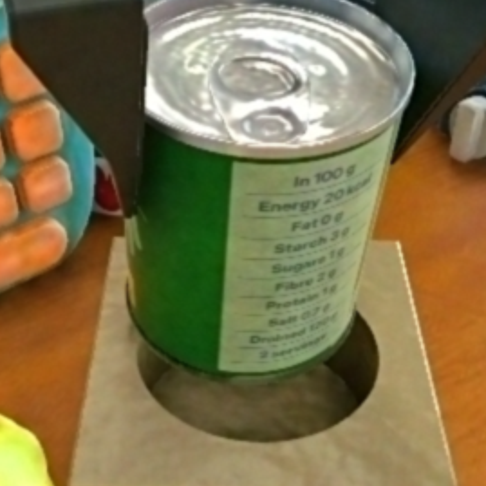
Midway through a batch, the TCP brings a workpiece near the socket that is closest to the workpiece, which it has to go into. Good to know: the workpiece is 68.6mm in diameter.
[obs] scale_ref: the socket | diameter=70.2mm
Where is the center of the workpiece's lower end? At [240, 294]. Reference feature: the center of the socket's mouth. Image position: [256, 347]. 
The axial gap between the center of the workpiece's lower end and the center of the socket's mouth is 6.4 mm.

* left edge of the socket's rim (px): [137, 341]
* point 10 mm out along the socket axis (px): [258, 322]
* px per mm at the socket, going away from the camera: 2.4
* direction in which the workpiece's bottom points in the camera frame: [-0.02, 0.66, 0.75]
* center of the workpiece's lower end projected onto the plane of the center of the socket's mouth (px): [239, 309]

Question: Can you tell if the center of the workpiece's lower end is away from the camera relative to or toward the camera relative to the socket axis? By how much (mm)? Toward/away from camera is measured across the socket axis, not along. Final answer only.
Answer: away, 16.1 mm

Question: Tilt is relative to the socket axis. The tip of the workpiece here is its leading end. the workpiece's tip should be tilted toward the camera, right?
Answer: yes

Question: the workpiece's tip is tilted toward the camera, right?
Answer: no

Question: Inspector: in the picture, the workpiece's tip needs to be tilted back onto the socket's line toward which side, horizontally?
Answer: Right

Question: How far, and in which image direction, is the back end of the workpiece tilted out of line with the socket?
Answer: 2.3° to the right
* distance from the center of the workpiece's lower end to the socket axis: 17.0 mm
